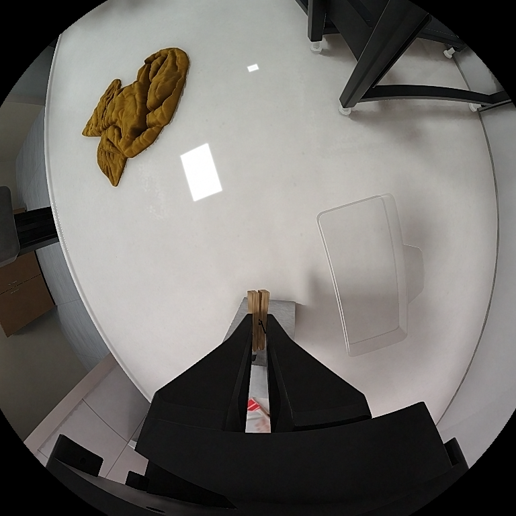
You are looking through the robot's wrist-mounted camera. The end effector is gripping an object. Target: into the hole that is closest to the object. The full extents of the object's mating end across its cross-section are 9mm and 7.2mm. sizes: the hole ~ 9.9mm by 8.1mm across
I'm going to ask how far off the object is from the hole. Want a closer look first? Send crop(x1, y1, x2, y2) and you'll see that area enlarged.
crop(210, 280, 310, 380)
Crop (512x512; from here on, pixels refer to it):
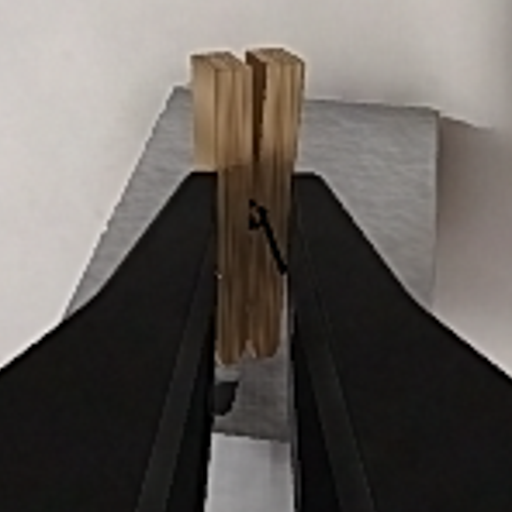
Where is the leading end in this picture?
x=237, y=349
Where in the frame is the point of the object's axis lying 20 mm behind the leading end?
x=243, y=198
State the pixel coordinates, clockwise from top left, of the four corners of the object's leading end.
x=196, y=342, x=258, y=331, x=280, y=356, x=216, y=368
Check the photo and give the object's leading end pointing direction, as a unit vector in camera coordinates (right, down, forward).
[-0.04, 0.99, 0.11]
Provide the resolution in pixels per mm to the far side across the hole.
5.6
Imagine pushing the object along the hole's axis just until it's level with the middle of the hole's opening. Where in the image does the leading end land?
x=237, y=387
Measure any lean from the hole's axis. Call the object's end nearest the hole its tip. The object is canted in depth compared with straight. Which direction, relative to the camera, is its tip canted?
Toward the camera
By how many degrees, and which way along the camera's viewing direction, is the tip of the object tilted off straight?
11° toward the camera
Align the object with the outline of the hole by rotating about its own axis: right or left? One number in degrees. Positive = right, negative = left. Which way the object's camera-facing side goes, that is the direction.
-32
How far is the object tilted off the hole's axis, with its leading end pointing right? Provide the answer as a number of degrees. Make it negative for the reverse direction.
-2
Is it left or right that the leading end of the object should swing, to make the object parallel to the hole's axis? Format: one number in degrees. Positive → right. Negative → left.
2
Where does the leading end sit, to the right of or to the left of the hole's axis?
right
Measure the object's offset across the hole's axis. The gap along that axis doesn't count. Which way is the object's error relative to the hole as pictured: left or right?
Right
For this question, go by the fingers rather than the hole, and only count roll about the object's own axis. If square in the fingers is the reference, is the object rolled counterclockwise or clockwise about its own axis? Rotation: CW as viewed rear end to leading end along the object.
counterclockwise
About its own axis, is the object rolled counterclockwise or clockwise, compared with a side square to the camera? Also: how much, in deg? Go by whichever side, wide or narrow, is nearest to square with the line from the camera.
24° counterclockwise
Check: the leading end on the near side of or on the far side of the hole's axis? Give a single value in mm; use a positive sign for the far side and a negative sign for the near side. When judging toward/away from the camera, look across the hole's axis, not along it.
0
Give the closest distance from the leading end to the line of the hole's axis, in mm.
5
